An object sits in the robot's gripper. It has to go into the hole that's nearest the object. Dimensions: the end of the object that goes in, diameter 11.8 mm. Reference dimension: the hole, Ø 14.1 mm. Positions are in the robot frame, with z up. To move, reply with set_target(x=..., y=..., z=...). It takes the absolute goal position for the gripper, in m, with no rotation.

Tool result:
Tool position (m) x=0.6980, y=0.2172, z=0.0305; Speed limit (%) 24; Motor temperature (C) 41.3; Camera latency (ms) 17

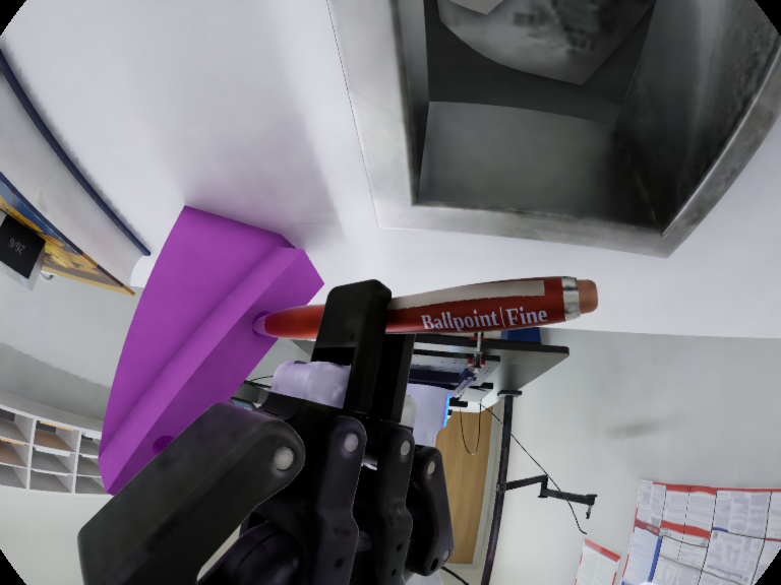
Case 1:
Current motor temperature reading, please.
41.3 C

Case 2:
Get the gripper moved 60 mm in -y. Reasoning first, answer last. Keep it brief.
Now at x=0.6980, y=0.2172, z=0.0305
Move by x=0.0000, y=-0.0600, z=0.0000
x: 0.6980 + 0.0000 = 0.6980
y: 0.2172 - 0.0600 = 0.1572
z: 0.0305 + 0.0000 = 0.0305
Answer: set_target(x=0.6980, y=0.1572, z=0.0305)
